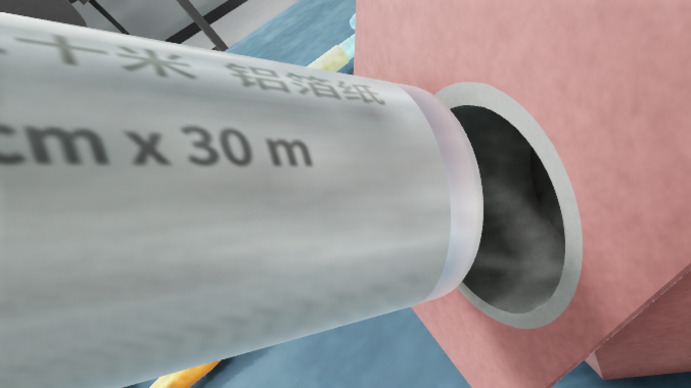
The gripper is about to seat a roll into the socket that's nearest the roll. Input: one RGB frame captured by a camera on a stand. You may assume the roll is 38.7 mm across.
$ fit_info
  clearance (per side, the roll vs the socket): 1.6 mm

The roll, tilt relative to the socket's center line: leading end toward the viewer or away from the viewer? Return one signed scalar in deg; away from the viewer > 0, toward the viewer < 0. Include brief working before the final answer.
If it were straight, the roll would be seen about 61° from end-on
It's seen about 55° from end-on
Its rear end leans 61 - 55 = 6° toward the viewer, so its leading end points away from the viewer
Answer: 6
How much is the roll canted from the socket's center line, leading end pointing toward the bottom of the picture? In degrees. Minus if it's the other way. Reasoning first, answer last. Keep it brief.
Leading end at (420, 199)
50 mm back along its center line: (14, 223)
If it were straight, that would be at (66, 312)
The difference has a component of 97.5 px toward the top of the picture
At about 10.01 px/mm, that's 97.5 / 10.01 = 9.7 mm
Its rear end leans asin(9.7 / 50) = 11° that way, so its leading end points toward the bottom of the picture
Answer: 11
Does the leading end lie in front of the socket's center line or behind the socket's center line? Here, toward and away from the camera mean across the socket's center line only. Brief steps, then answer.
Leading end at (420, 199), socket at (483, 219)
Gap along the axis ≈ 8.6 mm
Pushed straight in, it lands at (456, 187)
Its miss has a component of 14.6 px away from the viewer
Scale that way ≈ 2.86 px/mm
Offset = 14.6 / 2.86 = 5.1 mm
Answer: behind
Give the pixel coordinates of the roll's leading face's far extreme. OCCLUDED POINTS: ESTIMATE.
(374, 216)
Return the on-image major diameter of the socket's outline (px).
218
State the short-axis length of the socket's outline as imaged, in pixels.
129
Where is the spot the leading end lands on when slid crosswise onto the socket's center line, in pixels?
(449, 233)
